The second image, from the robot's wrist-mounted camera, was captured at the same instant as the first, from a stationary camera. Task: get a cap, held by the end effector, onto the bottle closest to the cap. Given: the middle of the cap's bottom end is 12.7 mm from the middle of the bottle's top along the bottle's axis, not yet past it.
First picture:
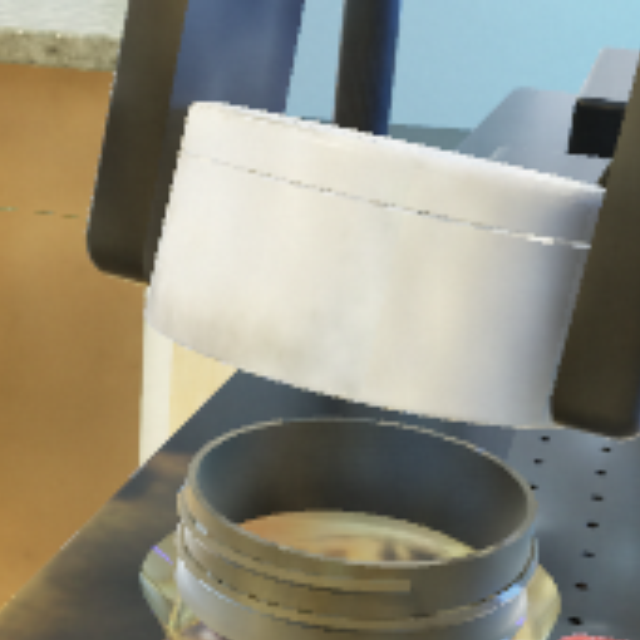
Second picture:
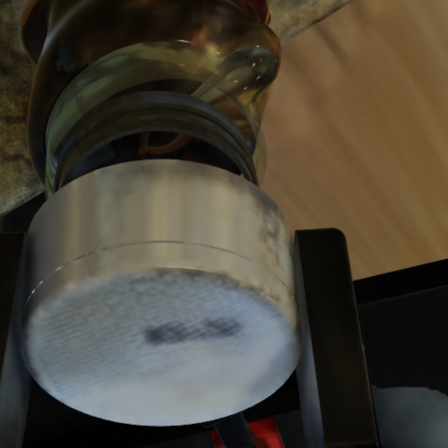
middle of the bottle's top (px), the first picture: (362, 484)
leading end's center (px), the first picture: (368, 362)
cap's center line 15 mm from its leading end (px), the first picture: (406, 194)
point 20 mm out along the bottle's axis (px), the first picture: (384, 279)
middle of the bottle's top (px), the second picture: (156, 212)
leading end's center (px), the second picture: (158, 251)
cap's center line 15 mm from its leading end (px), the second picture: (160, 332)
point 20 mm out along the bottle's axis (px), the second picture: (161, 290)
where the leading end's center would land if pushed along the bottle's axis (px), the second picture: (156, 204)
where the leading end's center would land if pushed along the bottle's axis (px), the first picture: (354, 489)
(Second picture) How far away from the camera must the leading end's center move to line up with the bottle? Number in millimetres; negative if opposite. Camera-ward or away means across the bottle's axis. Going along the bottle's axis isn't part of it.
+1.6
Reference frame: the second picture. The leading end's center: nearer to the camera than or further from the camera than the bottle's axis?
nearer
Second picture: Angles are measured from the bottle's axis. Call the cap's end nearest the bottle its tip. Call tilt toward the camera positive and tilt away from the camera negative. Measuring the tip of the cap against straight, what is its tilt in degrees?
+12°
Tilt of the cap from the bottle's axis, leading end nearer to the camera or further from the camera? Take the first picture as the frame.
nearer
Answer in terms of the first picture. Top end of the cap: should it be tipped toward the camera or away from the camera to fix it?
toward
